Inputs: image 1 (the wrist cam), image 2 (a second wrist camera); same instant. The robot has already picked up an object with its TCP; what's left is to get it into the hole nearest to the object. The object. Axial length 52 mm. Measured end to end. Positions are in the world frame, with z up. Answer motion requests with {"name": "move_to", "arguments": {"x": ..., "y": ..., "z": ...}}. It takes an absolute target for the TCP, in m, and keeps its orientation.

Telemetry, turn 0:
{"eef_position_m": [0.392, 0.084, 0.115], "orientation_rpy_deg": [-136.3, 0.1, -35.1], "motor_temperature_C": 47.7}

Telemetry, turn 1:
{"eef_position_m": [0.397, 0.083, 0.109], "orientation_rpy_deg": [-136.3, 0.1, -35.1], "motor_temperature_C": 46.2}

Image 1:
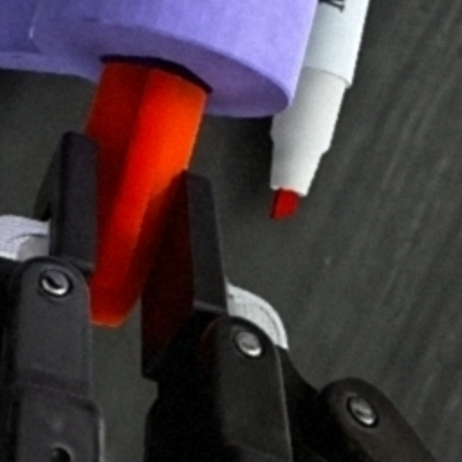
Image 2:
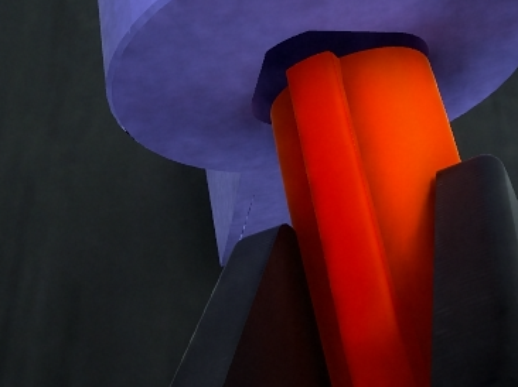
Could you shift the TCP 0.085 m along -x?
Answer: {"name": "move_to", "arguments": {"x": 0.312, "y": 0.083, "z": 0.109}}
